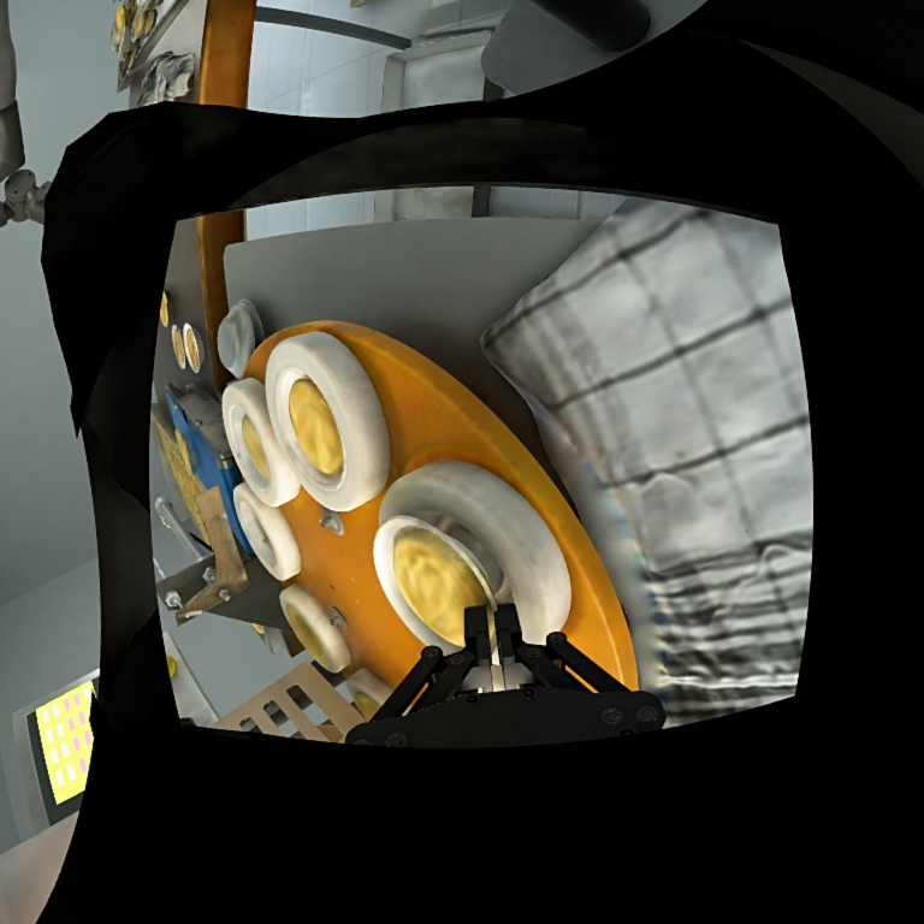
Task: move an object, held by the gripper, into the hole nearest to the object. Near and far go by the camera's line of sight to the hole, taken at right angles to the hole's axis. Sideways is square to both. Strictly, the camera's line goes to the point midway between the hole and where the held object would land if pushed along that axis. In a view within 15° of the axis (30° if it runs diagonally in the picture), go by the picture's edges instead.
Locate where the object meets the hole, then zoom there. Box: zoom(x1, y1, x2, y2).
zoom(350, 450, 580, 680)
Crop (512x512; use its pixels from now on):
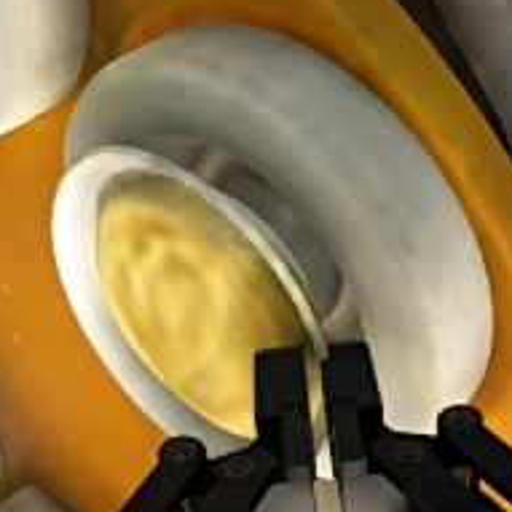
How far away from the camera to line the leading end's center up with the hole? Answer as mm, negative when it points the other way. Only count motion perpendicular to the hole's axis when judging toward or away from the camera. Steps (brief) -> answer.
Leading end at (228, 287), hole at (228, 290)
Gap along the axis ≈ 2.4 mm
Pushed straight in, it lands at (236, 281)
Its miss has a component of 12.0 px toward the camera
Scale that way ≈ 2.59 px/mm
Offset = 12.0 / 2.59 = 4.6 mm
Final answer: 4.6
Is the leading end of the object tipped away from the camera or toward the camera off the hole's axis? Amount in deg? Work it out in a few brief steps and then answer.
If it were straight, the object would be seen about 58° from end-on
It's seen about 56° from end-on
Its tail end leans 58 - 56 = 2° toward the camera, so its leading end points away from the camera
Final answer: away, 2°
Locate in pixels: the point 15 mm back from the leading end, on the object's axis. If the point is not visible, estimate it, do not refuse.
(176, 325)
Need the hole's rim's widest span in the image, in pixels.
340 px
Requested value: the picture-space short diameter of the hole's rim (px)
179 px
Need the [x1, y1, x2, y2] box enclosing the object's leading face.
[142, 177, 325, 387]
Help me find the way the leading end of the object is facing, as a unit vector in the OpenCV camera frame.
[0.65, -0.34, 0.68]
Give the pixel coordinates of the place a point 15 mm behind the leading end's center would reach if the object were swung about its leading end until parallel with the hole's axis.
(175, 326)
